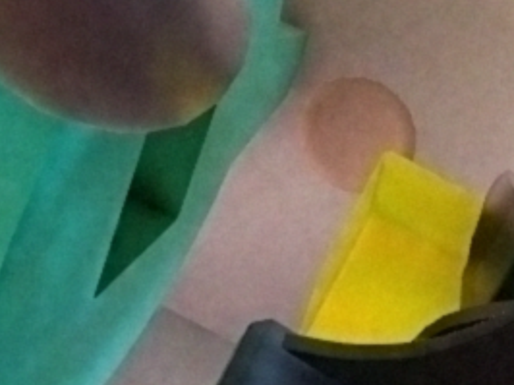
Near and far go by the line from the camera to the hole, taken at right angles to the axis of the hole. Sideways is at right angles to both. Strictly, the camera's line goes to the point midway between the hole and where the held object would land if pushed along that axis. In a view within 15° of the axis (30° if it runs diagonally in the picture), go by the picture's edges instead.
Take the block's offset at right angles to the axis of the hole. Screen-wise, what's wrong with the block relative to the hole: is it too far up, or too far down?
It's too far up on the screen.
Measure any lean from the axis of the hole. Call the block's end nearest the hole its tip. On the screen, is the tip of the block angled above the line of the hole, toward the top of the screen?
Yes
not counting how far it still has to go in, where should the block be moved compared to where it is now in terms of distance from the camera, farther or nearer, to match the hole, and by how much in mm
farther, 3 mm
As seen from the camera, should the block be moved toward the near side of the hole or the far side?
far
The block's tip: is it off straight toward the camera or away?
Toward, by 7.0°.
